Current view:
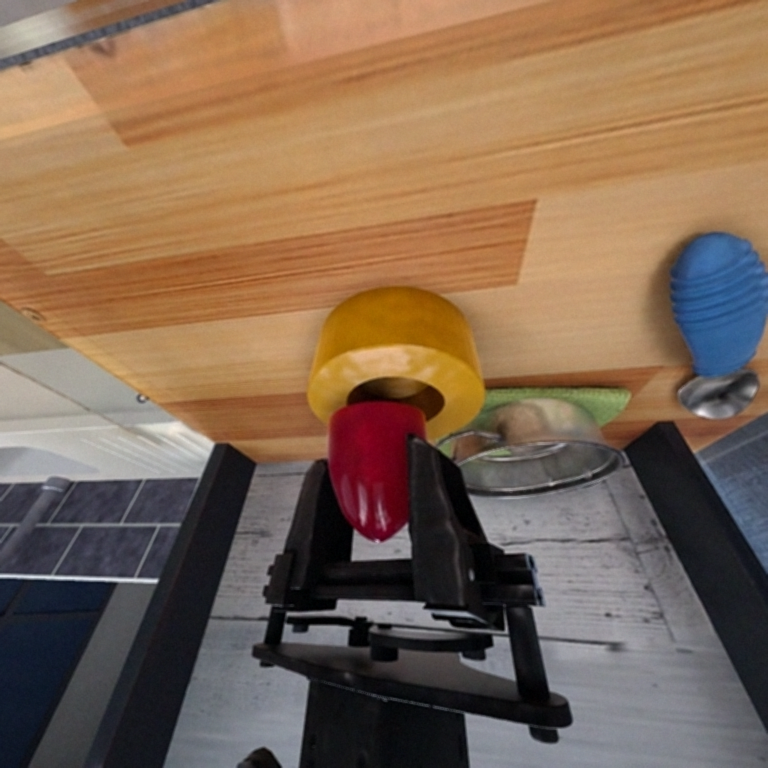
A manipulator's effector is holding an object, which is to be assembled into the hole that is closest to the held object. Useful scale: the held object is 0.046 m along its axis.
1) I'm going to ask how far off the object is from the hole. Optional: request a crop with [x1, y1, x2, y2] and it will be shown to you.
[240, 320, 520, 600]
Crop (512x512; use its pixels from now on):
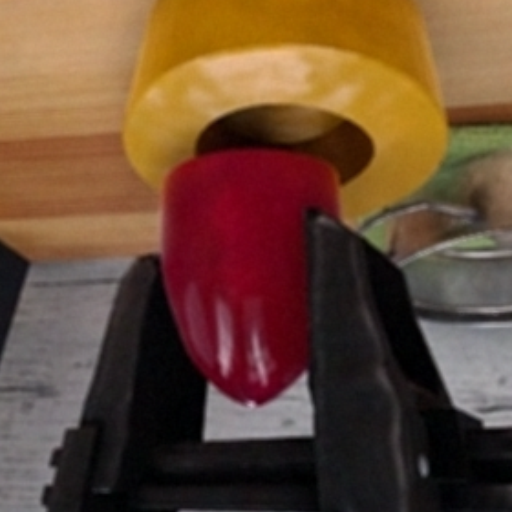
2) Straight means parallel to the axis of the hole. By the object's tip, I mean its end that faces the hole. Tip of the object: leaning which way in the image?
Left
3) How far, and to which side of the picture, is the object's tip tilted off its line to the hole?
5° to the left
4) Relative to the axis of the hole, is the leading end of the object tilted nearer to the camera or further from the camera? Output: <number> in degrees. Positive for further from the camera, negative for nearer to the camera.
-7
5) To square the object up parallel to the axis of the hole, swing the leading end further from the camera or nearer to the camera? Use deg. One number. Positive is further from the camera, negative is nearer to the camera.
7
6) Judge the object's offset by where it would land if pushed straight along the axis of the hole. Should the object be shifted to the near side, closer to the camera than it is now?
Yes
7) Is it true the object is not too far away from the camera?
No
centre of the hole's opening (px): (283, 159)
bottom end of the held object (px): (250, 186)
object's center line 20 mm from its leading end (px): (253, 271)
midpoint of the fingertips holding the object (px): (252, 244)
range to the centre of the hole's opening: 12.4 cm
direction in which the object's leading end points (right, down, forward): [-0.06, -0.87, 0.49]
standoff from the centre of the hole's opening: 6.1 mm
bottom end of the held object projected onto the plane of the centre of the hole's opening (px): (251, 164)
